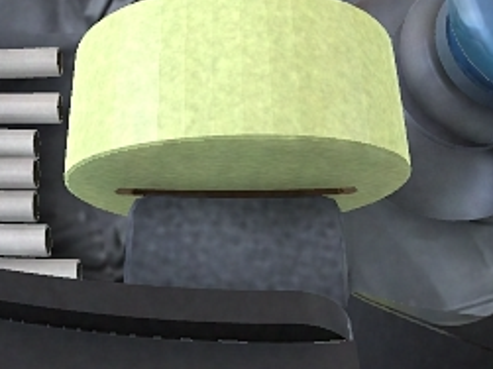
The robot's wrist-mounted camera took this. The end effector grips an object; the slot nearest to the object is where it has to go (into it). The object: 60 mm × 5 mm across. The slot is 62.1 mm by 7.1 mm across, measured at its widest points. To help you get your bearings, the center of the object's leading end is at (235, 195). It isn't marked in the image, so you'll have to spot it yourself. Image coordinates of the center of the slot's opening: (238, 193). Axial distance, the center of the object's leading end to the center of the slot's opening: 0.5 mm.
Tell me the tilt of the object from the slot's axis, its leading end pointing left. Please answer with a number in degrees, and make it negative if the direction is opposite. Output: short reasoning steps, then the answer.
Leading end at (235, 195)
20 mm back along its center line: (236, 262)
If it were straight, that would be at (237, 264)
The difference has a component of 1.0 px left
At about 3.71 px/mm, that's 1.0 / 3.71 = 0.3 mm
Its back end leans asin(0.3 / 20) = 1° that way, so its leading end points right
Answer: -1
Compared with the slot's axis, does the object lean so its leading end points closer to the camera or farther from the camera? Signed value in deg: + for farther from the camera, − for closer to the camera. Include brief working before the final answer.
If it were straight, the object would be seen about 76° from end-on
It's seen about 69° from end-on
Its back end leans 76 - 69 = 7° closer to the camera, so its leading end points farther from the camera
Answer: +7
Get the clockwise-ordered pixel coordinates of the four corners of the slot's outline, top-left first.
(128, 188), (348, 187), (342, 194), (129, 194)
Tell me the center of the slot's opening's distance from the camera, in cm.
17.9 cm
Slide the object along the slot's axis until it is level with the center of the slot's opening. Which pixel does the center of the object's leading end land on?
(235, 193)
